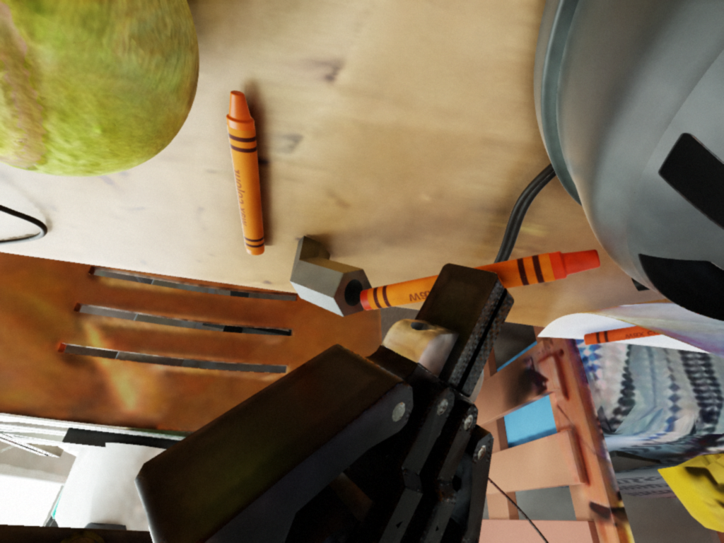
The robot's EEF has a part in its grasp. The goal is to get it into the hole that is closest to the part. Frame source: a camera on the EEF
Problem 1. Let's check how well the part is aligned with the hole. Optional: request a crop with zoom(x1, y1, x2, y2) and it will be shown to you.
zoom(320, 250, 450, 380)
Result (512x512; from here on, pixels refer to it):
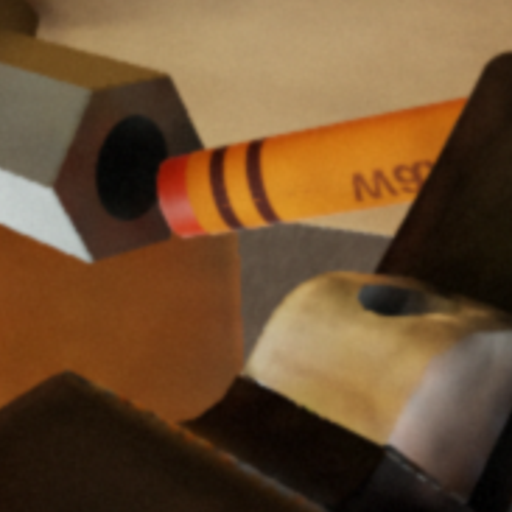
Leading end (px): (172, 198)
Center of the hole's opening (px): (132, 168)
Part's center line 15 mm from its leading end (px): (289, 177)
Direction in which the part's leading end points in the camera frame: [-0.80, 0.19, 0.57]
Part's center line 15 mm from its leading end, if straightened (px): (271, 234)
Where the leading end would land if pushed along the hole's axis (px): (152, 191)
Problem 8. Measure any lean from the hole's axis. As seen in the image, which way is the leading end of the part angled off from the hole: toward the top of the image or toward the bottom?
bottom
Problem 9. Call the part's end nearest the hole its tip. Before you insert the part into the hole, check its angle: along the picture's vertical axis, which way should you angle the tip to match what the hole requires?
Up
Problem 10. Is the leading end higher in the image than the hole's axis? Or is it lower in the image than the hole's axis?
Lower
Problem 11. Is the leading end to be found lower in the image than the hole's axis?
Yes
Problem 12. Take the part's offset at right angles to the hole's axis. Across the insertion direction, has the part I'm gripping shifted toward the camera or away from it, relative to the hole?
It has shifted away from the camera.
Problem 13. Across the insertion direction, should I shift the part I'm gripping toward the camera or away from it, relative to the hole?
I should shift it toward the camera.
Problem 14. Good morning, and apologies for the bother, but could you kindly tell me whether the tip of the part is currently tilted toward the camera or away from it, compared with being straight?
Toward
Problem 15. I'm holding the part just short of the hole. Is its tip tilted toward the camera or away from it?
Toward the camera.
